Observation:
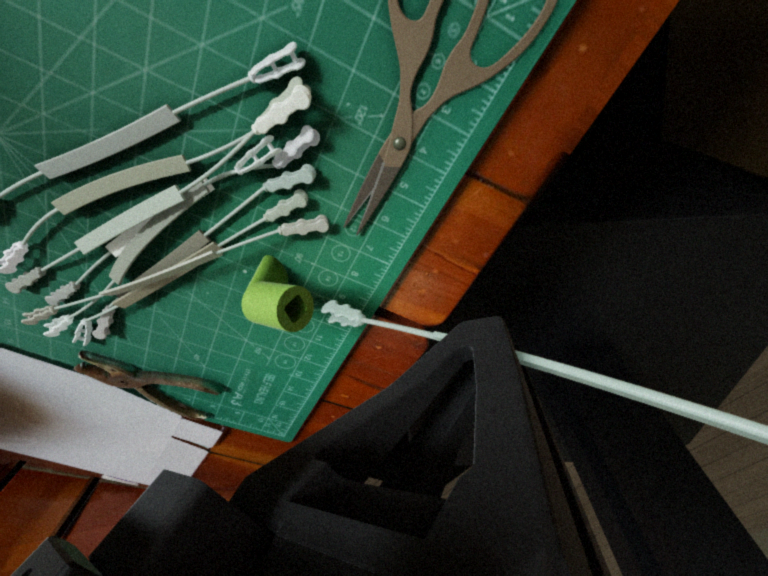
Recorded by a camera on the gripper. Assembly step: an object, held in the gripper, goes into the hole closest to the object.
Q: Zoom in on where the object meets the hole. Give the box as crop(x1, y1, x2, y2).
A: crop(260, 240, 410, 390)
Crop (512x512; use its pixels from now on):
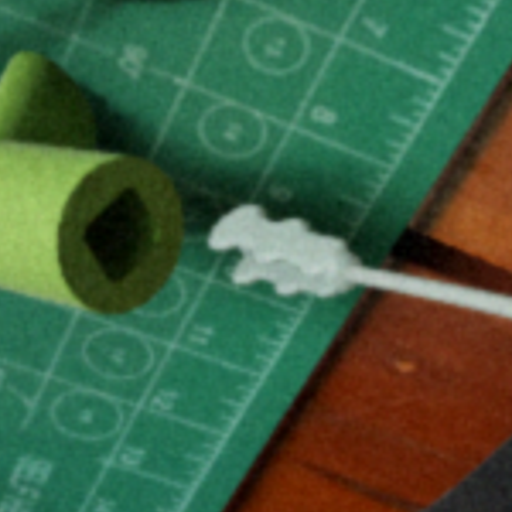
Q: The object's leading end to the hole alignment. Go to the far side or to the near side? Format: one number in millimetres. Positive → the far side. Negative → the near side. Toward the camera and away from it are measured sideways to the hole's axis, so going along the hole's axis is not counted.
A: -0.3
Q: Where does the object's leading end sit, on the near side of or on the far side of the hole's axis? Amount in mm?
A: 0.3 mm to the far side
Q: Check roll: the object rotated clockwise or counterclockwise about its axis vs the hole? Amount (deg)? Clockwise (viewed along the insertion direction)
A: 0.9 degrees counterclockwise
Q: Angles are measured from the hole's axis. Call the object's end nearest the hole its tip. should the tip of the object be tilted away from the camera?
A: no
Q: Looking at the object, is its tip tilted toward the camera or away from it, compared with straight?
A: away
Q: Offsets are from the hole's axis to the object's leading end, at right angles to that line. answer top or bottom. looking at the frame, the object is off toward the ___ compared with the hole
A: top
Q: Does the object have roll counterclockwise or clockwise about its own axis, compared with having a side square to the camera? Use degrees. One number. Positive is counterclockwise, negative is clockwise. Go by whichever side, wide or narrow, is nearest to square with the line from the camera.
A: -34.2
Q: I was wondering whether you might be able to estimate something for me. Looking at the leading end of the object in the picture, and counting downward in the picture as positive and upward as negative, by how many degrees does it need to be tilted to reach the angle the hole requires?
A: +4.6°
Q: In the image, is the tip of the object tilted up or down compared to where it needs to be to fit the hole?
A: up
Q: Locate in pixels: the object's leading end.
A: (234, 240)
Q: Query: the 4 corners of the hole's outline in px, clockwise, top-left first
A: (79, 232), (132, 182), (164, 238), (114, 288)
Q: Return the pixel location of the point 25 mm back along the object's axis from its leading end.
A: (323, 270)
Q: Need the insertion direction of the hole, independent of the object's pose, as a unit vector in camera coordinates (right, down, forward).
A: [-0.79, -0.09, 0.61]
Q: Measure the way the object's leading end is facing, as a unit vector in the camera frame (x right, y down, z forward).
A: [-0.65, -0.13, 0.75]
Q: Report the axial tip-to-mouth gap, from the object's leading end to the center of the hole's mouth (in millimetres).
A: 27.6
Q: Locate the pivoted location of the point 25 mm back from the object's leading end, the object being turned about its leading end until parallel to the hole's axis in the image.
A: (348, 261)
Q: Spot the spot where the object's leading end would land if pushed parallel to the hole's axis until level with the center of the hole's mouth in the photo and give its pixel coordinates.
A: (127, 221)
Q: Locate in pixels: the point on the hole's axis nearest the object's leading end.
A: (230, 255)
